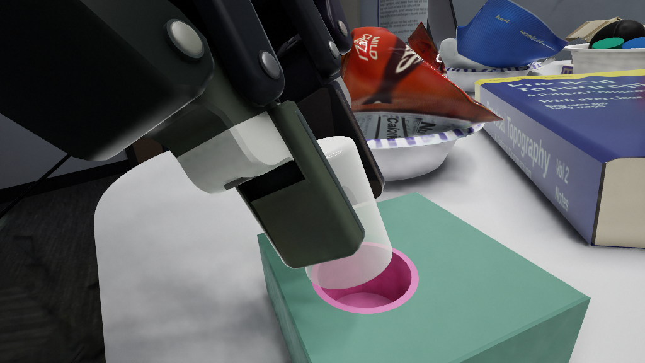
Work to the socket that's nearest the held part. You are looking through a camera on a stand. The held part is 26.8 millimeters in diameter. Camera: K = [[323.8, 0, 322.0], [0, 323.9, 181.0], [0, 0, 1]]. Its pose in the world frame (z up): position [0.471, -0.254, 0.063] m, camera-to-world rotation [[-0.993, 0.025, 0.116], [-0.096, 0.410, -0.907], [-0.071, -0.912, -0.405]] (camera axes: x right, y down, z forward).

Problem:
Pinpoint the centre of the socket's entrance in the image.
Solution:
[363, 272]
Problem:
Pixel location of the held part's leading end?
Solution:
[348, 258]
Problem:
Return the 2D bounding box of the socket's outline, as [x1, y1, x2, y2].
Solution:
[317, 245, 411, 307]
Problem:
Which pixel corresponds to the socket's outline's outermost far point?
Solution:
[361, 245]
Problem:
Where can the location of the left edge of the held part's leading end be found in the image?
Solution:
[306, 267]
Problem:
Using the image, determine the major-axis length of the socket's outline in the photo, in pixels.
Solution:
94 px
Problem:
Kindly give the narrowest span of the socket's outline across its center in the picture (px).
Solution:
62 px
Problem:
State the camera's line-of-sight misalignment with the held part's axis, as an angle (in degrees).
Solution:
57°
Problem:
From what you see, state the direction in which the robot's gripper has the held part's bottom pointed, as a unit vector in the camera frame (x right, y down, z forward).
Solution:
[0.29, 0.90, 0.33]
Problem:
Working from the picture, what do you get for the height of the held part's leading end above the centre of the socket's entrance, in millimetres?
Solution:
5.3 mm
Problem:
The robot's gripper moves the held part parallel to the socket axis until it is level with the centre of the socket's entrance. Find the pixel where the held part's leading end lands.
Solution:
[349, 272]
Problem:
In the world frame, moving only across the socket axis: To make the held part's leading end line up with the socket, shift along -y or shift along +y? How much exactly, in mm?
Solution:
-y, 0.2 mm
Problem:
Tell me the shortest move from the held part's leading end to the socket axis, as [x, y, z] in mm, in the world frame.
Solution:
[-4.4, -0.2, 0.0]
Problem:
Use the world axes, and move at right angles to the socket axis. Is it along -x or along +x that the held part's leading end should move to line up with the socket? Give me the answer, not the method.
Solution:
-x
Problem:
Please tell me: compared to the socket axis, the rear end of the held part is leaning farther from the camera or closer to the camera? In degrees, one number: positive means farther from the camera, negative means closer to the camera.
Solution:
3
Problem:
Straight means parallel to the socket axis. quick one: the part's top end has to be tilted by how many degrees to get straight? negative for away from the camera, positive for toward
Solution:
+3°
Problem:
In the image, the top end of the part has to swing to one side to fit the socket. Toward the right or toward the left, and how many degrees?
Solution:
Toward the right, 13°
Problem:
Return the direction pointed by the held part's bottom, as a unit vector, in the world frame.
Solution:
[-0.22, 0.04, -0.97]
